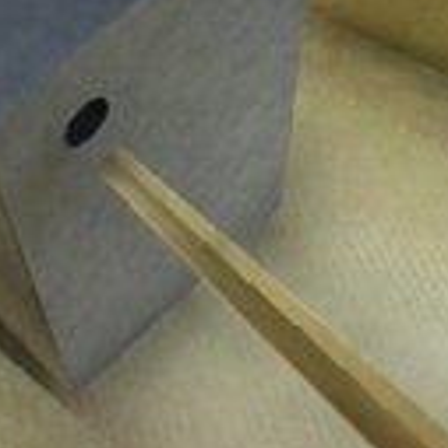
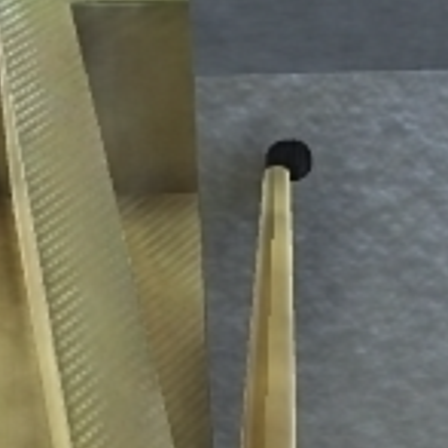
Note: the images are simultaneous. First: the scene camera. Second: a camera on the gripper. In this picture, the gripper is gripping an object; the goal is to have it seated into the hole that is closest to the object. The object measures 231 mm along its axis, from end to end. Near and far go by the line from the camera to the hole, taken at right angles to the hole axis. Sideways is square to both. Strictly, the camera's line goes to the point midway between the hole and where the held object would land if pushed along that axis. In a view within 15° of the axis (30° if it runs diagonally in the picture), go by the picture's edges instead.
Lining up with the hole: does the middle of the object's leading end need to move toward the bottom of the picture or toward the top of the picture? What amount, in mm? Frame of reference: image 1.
1.3 mm up

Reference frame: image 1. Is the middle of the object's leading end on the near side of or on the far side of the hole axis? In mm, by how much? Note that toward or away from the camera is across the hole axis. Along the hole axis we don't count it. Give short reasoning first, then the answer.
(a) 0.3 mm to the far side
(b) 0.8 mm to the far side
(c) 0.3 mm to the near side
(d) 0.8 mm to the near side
Image 1: leading end at [110, 161], hole at [86, 122]
Image 2: leading end at [277, 177], hole at [288, 160]
Let g be the gap along the axis, d the offset away from image 1's camera, and s the offset downward in image 1
s ≈ 1.3 mm
In image 1 it looks 3.5 mm out along the axis: 0.9 g + 0.43 d = 3.5
In image 2 it looks 1.6 mm out along the axis: 0.47 g + 0.85 d + 0.23 s = 1.6
Solving: g = 4.3 mm, d = -0.8 mm
Answer: d

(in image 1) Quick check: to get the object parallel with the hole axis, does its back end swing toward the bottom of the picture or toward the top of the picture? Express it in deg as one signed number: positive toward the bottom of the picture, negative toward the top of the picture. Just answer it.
-4

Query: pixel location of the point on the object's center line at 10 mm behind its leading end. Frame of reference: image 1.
[202, 246]

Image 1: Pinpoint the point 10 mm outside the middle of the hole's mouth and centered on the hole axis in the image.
[177, 194]

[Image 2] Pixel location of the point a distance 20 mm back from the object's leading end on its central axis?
[274, 274]

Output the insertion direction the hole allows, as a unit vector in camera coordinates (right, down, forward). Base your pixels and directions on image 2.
[-0.09, -0.64, 0.76]

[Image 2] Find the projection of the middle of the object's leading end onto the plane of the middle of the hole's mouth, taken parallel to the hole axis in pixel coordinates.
[275, 158]

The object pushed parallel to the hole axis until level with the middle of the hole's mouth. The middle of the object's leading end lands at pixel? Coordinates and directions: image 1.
[73, 130]

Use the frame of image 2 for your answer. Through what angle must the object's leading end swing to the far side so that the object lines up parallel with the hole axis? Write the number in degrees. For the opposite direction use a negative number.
0

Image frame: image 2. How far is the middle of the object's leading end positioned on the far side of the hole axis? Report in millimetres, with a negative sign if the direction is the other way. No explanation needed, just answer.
-0.5

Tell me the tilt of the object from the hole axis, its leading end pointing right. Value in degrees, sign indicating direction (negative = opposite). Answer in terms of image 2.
4

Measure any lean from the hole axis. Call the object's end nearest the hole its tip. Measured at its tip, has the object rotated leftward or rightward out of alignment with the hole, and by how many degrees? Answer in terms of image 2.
Rightward, 4°
